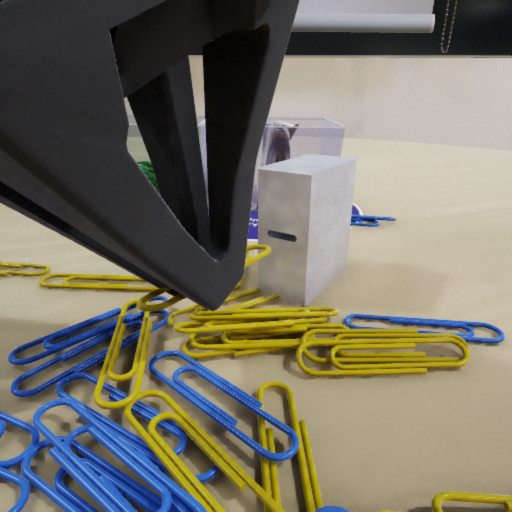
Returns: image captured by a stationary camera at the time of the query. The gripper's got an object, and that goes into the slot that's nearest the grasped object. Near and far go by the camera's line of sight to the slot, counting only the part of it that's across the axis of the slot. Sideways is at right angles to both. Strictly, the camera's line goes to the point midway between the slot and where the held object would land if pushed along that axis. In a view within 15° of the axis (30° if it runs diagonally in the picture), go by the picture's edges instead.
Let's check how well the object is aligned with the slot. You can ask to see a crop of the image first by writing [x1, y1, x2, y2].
[230, 190, 330, 290]
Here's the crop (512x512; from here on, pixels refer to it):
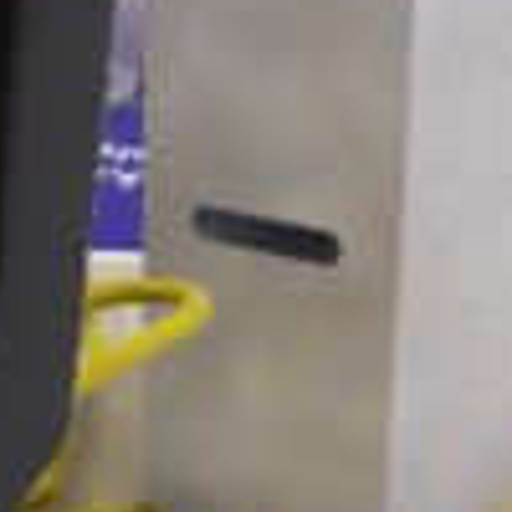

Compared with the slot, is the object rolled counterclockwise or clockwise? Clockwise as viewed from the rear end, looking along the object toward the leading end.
Counterclockwise

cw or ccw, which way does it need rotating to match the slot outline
cw
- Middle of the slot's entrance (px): (265, 235)
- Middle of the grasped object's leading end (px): (170, 288)
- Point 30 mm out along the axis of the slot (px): (2, 380)
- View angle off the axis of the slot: 35 degrees
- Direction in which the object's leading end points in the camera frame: [0.55, -0.30, 0.78]
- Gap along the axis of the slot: 12.5 mm
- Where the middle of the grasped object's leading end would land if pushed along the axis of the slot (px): (269, 234)
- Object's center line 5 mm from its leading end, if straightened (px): (127, 312)
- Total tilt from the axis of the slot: 1 degree
